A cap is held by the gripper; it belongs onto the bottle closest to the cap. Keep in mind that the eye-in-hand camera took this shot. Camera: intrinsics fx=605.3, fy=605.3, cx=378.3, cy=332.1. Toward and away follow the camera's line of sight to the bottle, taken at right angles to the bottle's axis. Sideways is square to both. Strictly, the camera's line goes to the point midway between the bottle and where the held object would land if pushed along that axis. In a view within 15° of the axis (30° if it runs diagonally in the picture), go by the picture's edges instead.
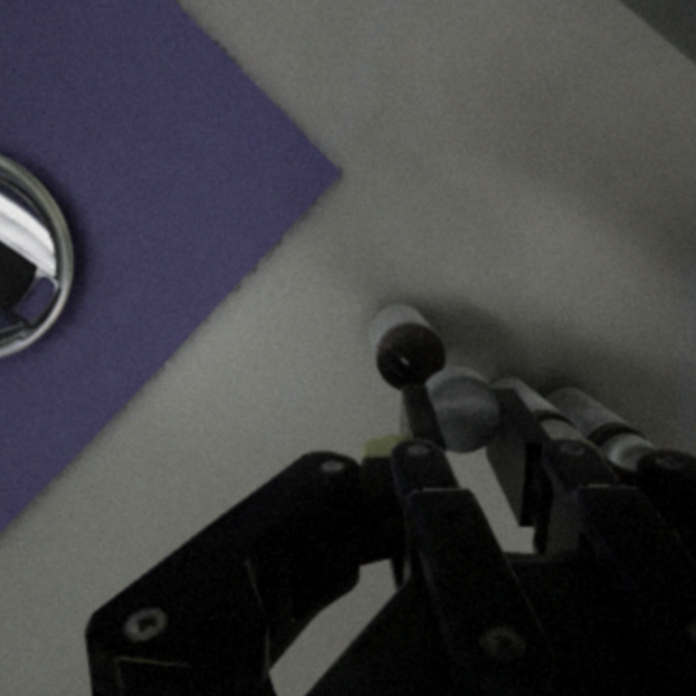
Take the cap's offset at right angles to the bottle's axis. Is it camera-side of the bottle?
No.
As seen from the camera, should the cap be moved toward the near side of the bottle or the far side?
near
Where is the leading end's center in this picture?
[455, 402]
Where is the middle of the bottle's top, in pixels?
[414, 364]
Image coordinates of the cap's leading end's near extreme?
[437, 371]
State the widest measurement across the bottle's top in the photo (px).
49 px
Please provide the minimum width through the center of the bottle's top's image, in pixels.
47 px
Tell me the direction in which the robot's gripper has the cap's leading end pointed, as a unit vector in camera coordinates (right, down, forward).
[-0.06, -0.16, 0.99]
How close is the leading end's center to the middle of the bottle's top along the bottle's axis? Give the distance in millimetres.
Unclear when looking along the axis: about 20 to 41 mm. A side view would settle it.
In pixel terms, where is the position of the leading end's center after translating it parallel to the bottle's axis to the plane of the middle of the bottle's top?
[441, 381]
